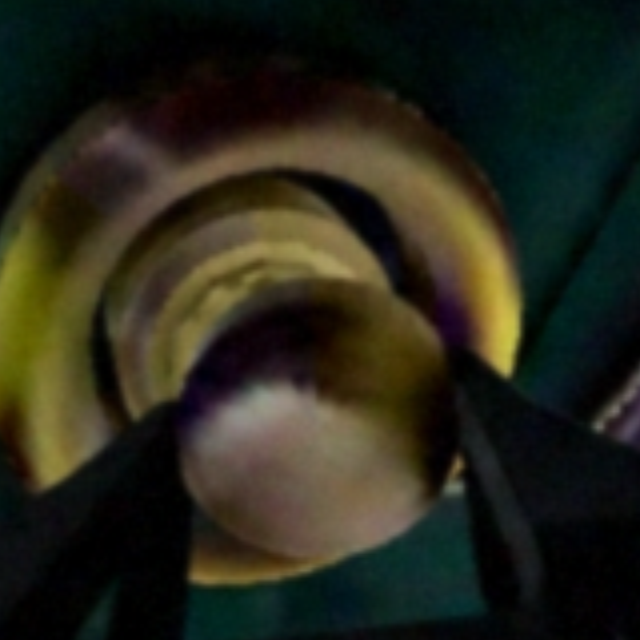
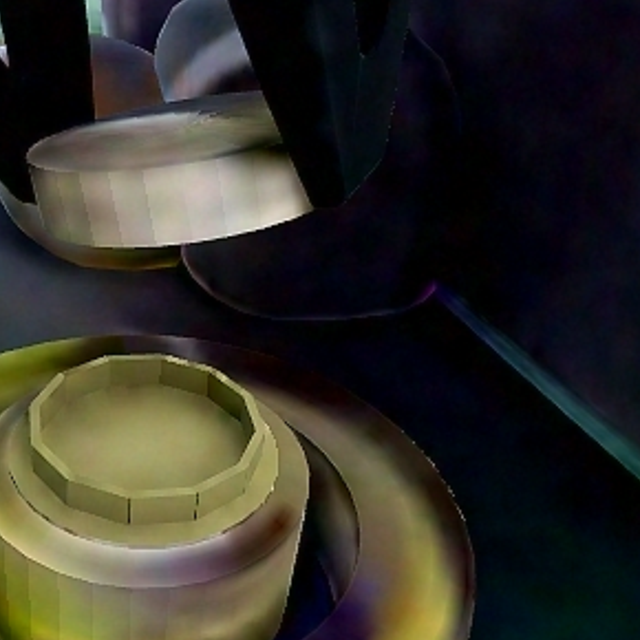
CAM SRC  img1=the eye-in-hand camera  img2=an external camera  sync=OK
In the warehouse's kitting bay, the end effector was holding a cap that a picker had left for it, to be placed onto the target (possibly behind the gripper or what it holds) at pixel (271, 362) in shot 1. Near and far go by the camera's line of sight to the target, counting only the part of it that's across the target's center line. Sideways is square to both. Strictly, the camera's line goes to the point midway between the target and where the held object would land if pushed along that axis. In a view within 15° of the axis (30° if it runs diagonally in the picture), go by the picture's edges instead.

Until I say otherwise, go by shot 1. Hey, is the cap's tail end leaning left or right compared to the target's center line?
left
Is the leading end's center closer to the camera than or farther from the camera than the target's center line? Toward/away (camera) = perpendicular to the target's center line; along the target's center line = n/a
closer
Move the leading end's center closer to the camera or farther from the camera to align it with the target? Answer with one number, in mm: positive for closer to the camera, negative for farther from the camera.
-6
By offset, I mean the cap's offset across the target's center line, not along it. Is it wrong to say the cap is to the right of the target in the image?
No
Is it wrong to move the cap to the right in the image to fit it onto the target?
Yes
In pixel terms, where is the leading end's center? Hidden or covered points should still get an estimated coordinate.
(320, 403)
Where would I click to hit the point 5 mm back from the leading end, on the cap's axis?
(320, 420)
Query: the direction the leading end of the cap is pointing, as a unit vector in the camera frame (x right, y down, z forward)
[-0.08, -0.24, 0.97]
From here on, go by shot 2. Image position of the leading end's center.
(197, 192)
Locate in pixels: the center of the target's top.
(147, 417)
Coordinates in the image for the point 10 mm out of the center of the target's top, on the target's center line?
(150, 360)
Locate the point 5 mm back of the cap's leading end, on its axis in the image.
(190, 153)
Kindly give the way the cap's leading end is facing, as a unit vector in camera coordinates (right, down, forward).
[0.14, 0.87, 0.47]
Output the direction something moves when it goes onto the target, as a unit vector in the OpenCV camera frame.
[-0.10, 0.81, 0.58]
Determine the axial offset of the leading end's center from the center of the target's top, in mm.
33
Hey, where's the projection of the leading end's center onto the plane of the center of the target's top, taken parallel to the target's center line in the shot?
(180, 398)
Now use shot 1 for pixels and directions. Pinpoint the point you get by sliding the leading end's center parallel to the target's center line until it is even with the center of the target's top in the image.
(274, 323)
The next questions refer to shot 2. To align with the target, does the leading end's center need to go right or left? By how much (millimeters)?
5 mm left
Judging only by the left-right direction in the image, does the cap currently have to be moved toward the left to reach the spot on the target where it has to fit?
Yes
